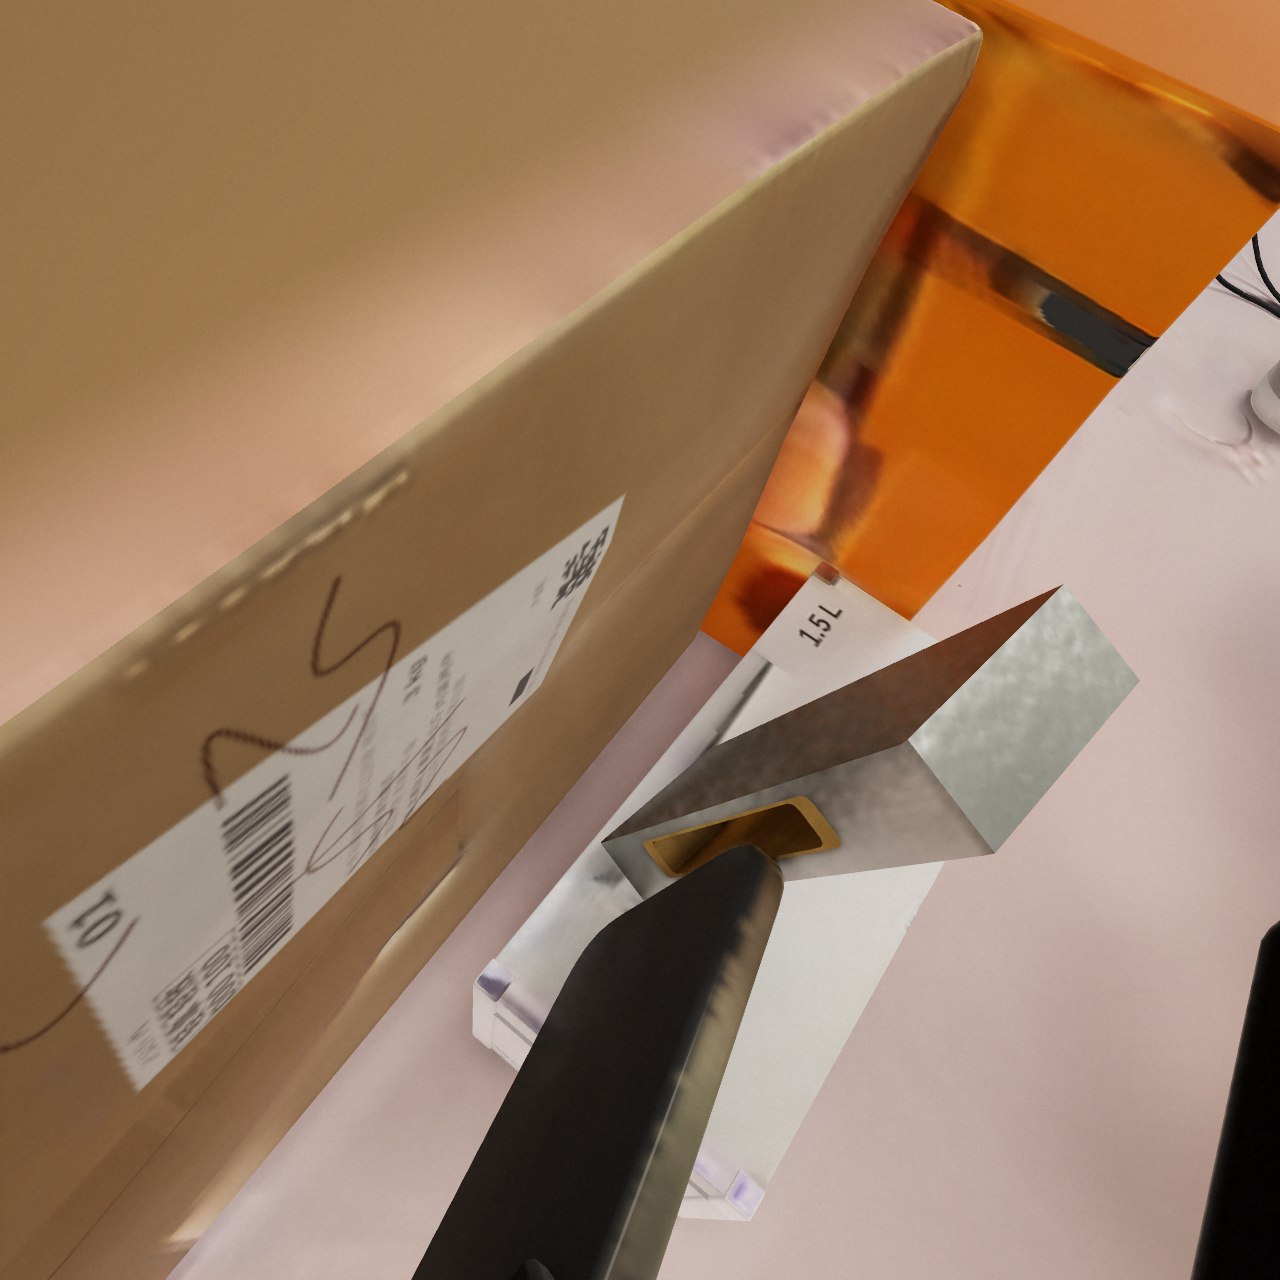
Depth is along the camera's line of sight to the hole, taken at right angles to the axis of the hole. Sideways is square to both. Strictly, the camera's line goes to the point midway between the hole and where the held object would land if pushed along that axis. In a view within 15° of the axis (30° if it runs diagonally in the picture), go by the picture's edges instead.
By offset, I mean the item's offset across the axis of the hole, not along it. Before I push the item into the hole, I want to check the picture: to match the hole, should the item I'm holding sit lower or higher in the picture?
higher
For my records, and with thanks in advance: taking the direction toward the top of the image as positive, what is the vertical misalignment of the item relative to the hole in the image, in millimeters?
-2.1 mm
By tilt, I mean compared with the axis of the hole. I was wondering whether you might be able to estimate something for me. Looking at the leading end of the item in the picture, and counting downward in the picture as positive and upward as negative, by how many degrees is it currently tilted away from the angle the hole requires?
-18°
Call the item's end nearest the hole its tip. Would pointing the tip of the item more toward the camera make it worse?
No
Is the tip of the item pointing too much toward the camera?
No
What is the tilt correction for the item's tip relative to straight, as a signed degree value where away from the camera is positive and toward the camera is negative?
-18°
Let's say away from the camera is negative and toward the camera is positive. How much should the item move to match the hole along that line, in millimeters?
+14.4 mm
